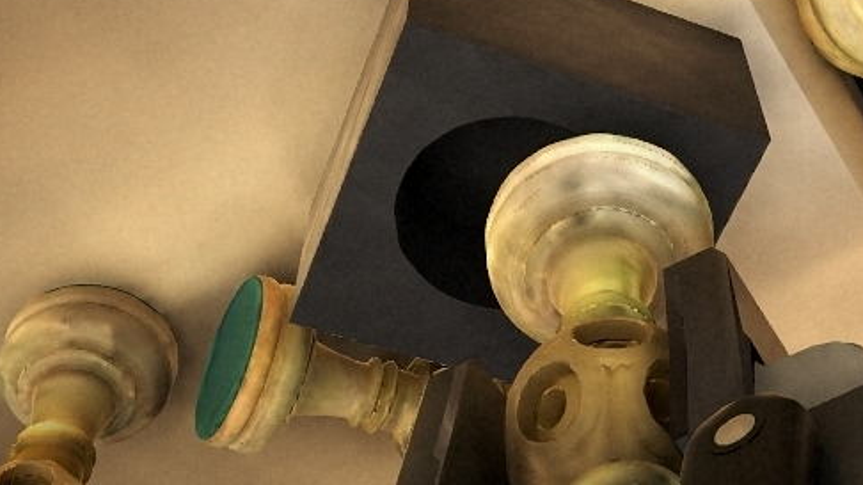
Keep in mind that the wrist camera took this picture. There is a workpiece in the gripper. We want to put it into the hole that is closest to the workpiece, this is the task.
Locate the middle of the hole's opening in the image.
(510, 216)
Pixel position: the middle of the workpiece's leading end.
(600, 231)
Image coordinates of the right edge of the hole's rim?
(626, 209)
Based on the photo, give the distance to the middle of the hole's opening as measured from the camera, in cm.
22.1 cm
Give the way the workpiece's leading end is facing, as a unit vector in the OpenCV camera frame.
[-0.06, -0.42, 0.91]
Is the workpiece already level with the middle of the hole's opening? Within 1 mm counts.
No
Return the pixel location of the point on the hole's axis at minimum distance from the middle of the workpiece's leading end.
(511, 265)
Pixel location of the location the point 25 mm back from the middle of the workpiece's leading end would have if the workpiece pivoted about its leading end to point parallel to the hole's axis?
(612, 347)
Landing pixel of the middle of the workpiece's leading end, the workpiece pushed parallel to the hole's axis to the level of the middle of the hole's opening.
(595, 183)
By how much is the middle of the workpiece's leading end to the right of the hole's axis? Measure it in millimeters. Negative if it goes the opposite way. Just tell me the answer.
12
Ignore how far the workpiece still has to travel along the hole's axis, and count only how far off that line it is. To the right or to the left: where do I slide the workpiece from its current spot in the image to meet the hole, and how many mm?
To the left, 12 mm
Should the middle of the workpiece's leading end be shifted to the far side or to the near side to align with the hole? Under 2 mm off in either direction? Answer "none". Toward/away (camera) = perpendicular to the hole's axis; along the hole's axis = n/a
Far side
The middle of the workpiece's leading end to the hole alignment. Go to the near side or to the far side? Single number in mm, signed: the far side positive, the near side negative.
5
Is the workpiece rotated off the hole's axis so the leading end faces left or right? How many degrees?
1 deg right
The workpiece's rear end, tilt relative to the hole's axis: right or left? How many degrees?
1 deg left
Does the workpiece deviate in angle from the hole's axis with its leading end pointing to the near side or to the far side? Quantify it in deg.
5 deg to the far side
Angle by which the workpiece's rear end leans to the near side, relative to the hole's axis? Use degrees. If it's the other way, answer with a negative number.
5
